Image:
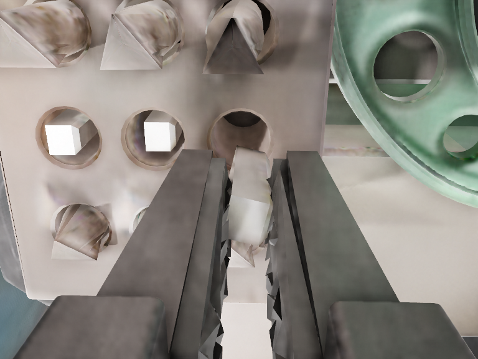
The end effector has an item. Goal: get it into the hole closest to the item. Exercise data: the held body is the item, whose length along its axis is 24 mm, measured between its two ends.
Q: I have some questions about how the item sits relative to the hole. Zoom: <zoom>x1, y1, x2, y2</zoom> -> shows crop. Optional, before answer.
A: <zoom>120, 90, 340, 310</zoom>
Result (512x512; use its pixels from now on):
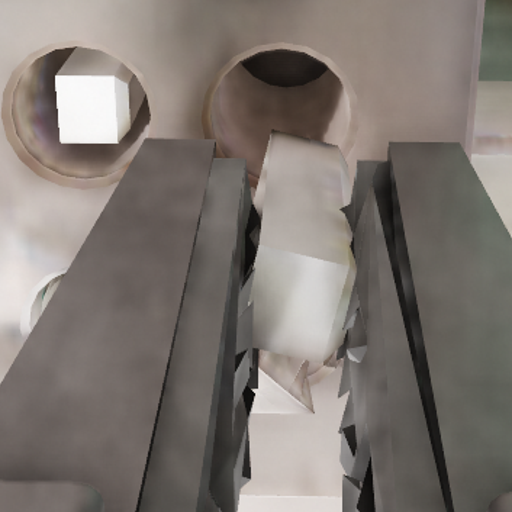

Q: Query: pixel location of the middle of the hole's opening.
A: (280, 119)

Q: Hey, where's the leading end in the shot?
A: (301, 176)

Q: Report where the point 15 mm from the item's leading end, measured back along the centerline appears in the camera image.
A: (300, 250)

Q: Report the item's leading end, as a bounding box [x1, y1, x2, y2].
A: [252, 129, 351, 223]

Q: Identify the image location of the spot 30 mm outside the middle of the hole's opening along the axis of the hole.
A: (269, 280)

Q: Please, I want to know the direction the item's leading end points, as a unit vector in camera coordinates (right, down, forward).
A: [0.03, -0.33, 0.94]

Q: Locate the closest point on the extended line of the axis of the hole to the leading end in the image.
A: (276, 170)

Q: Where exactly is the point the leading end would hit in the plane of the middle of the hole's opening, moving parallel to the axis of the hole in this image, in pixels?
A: (302, 124)

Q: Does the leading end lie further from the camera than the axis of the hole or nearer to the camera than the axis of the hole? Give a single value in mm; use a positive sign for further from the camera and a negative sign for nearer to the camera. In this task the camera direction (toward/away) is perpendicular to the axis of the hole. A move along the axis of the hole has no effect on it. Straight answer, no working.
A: 0.4

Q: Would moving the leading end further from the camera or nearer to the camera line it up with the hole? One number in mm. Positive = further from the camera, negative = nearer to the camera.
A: -0.4

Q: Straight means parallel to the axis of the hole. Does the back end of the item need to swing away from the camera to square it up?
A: Yes

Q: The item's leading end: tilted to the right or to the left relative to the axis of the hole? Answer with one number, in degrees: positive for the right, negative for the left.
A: 0

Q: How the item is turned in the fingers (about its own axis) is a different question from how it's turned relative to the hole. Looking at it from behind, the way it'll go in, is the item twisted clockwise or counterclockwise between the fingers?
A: clockwise

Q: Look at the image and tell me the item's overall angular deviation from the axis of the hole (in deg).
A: 4
